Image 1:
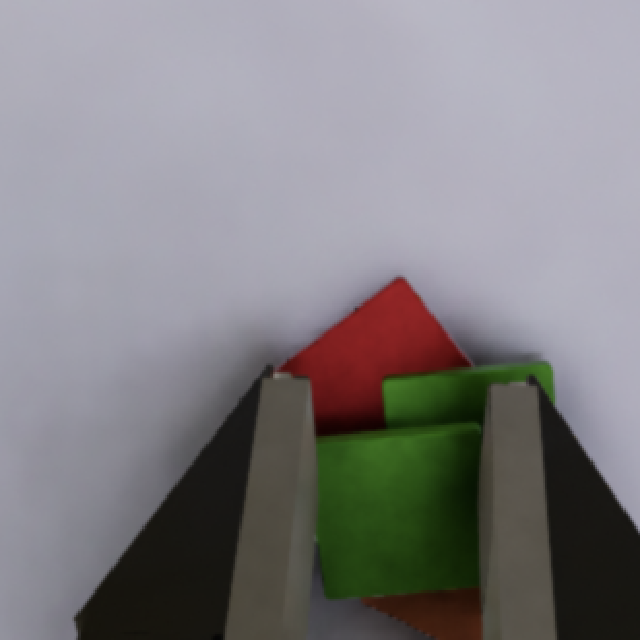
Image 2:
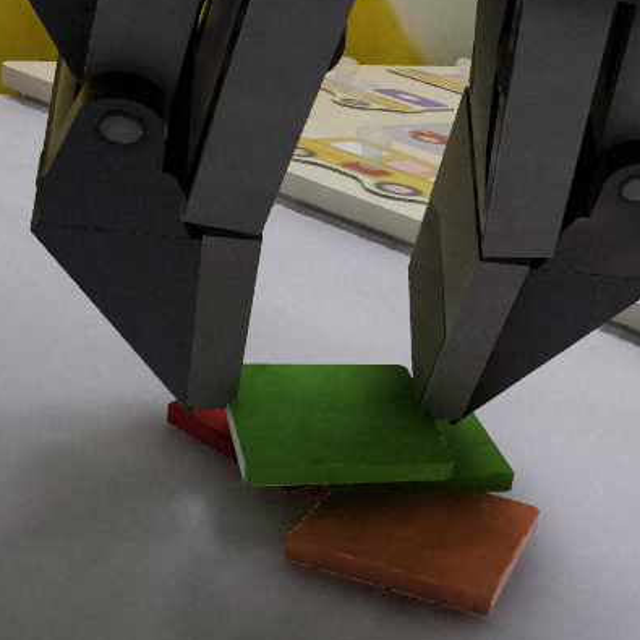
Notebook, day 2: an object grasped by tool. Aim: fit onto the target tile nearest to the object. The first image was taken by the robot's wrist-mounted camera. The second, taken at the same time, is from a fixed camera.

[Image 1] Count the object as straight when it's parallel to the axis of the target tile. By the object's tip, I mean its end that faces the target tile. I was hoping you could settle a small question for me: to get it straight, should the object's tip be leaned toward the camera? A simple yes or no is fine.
No
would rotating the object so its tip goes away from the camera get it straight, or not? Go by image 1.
yes
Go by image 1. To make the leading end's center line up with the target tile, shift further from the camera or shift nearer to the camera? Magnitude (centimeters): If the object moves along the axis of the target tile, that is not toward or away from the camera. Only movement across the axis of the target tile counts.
0.61 cm nearer
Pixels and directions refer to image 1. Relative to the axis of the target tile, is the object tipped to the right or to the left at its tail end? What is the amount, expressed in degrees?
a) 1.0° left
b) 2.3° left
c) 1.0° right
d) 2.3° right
b
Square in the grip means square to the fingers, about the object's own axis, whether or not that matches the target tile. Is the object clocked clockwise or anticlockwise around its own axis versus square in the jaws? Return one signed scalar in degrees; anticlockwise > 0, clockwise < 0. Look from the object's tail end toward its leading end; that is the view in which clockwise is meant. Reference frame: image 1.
7.2
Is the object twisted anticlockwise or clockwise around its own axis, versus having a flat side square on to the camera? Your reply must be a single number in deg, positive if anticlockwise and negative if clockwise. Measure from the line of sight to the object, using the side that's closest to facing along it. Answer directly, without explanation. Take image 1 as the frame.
8.6
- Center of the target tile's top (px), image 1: [473, 454]
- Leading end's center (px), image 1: [401, 507]
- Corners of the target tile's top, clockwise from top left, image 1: [380, 379], [554, 364], [564, 527], [395, 542]
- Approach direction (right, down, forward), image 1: [-0.02, -0.18, 0.98]
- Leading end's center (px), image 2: [331, 429]
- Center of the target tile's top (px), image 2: [402, 429]
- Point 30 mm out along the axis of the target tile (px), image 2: [438, 225]
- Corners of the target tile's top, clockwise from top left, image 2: [293, 388], [464, 395], [518, 473], [327, 471]
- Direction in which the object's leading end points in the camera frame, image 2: [-0.21, 0.88, 0.42]
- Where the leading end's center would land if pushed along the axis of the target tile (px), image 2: [328, 448]
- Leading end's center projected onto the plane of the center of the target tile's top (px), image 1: [401, 500]
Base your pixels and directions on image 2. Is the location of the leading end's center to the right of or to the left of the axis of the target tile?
Left
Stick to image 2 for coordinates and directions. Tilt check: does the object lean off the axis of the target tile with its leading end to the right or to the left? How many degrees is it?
0.5° right
